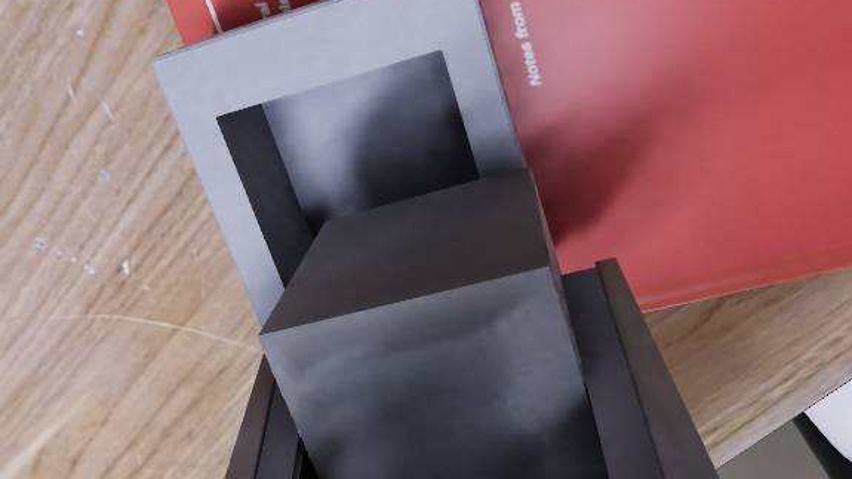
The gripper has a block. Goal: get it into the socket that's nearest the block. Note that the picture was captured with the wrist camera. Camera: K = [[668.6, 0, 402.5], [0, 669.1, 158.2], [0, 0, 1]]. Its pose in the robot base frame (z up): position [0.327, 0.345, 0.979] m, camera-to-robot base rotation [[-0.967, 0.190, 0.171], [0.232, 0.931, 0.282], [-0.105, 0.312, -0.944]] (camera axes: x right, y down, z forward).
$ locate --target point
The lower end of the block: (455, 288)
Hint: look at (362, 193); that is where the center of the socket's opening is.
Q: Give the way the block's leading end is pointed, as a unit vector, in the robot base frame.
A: [-0.01, 0.02, -1.00]
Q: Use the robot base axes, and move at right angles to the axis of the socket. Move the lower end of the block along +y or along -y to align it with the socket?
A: -y
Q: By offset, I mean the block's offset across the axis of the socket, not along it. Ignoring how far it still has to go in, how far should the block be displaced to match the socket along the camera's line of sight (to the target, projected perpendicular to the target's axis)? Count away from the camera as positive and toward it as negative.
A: -19.5 mm
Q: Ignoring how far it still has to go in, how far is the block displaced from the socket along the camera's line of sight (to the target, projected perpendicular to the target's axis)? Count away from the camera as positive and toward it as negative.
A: +19.5 mm
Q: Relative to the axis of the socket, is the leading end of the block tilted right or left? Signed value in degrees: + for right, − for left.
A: 0.9
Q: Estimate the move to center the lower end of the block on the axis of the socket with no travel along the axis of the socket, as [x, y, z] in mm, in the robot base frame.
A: [17.8, -29.7, 0.0]
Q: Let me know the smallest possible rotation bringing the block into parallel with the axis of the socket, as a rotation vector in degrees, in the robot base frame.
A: [-1, 0, 0]
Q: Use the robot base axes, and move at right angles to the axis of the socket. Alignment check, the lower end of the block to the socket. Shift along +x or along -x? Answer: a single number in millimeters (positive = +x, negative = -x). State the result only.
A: 17.8
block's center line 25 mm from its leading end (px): (450, 341)
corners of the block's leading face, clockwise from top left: (324, 221), (530, 165), (585, 353), (390, 394)
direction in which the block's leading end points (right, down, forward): [0.12, -0.30, 0.95]
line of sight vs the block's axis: 28.2°
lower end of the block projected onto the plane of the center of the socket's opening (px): (455, 284)
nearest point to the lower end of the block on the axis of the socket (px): (361, 196)
